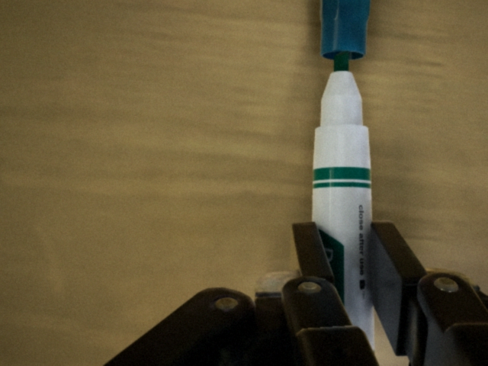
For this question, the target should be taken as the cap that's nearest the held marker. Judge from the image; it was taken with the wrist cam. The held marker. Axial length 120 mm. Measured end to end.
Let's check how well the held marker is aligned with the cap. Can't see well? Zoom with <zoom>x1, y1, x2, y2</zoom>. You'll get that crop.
<zoom>250, 0, 400, 150</zoom>
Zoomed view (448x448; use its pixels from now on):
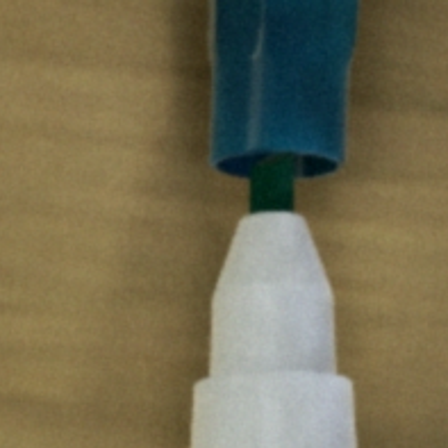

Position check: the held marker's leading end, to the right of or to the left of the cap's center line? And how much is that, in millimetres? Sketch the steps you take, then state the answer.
Leading end at (275, 149), cap at (276, 166)
Gap along the axis ≈ 0.5 mm
Pushed straight in, it lands at (275, 144)
Its miss has a component of 2.0 px left
Scale that way ≈ 9.64 px/mm
Offset = 2.0 / 9.64 = 0.2 mm
=> left, 0.2 mm

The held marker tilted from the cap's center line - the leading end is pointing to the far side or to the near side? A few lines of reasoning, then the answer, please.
If it were straight, the held marker would be seen about 77° from end-on
It's seen about 72° from end-on
Its back end leans 77 - 72 = 5° to the near side, so its leading end points to the far side
=> far side

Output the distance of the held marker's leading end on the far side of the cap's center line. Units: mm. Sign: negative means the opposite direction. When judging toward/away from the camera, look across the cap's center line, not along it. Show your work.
Leading end at (275, 149), cap at (276, 166)
Gap along the axis ≈ 0.5 mm
Pushed straight in, it lands at (275, 144)
Its miss has a component of 21.6 px to the near side
Scale that way ≈ 2.18 px/mm
Offset = 21.6 / 2.18 = 9.9 mm
=> -9.9
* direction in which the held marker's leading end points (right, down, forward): [0.01, -1.00, 0.09]
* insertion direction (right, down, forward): [0.04, -1.00, 0.00]
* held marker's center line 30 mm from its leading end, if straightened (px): (265, 442)
